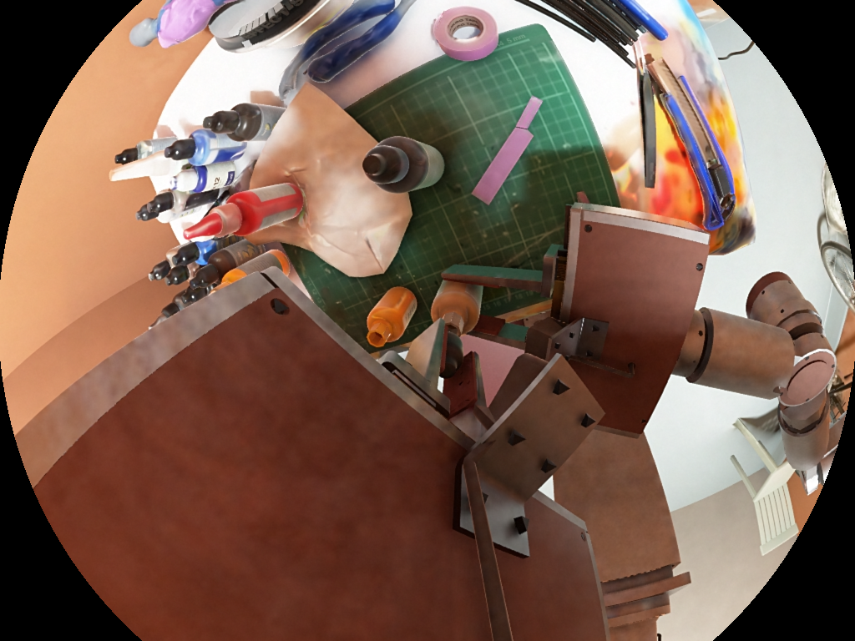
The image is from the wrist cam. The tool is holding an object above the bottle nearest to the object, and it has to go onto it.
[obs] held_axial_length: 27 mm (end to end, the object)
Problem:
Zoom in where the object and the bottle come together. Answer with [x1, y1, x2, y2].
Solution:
[390, 290, 490, 390]
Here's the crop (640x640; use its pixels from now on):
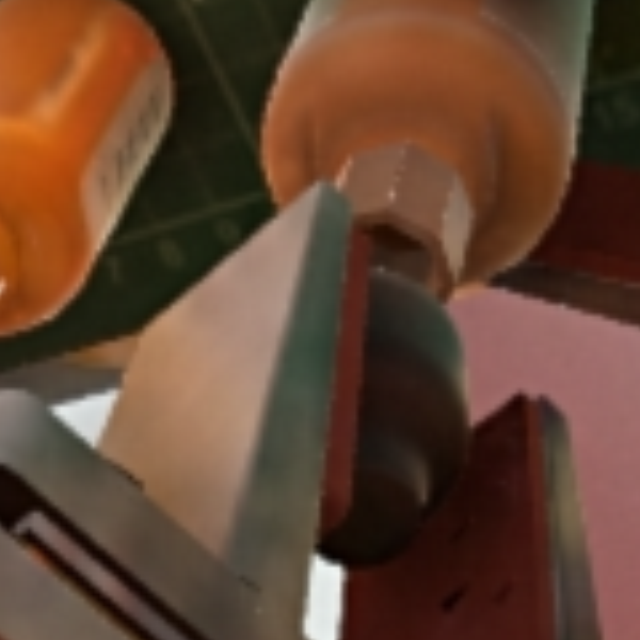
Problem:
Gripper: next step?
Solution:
Swing the object's tail end 7° left and 10° away from the camera, pivoting on its leading end. Then guide it straight on.
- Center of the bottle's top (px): (380, 276)
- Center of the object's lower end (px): (356, 363)
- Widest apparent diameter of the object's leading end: 215 px
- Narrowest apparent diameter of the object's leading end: 192 px
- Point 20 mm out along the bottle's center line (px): (346, 393)
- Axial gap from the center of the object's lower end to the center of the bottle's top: 15.8 mm
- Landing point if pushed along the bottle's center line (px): (382, 273)
